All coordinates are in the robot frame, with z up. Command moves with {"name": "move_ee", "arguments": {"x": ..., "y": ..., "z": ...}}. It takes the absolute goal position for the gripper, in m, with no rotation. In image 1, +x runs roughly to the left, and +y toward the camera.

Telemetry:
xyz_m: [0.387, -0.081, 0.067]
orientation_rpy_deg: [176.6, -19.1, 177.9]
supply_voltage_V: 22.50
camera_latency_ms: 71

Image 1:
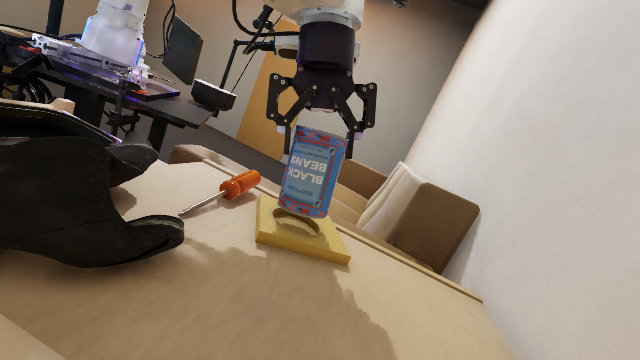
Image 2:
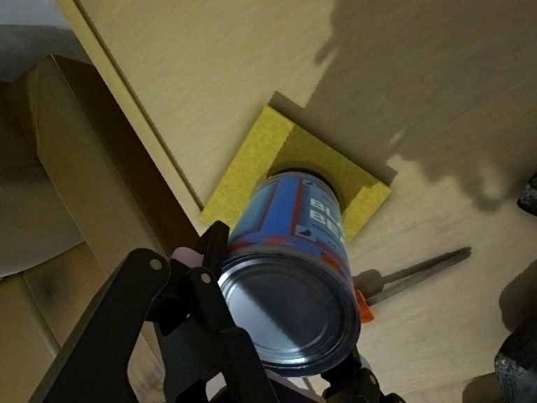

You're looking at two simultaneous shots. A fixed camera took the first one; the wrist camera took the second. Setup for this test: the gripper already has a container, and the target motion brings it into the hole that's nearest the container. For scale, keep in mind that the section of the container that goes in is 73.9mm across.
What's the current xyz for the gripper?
[0.387, -0.081, 0.067]
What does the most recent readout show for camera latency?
71 ms
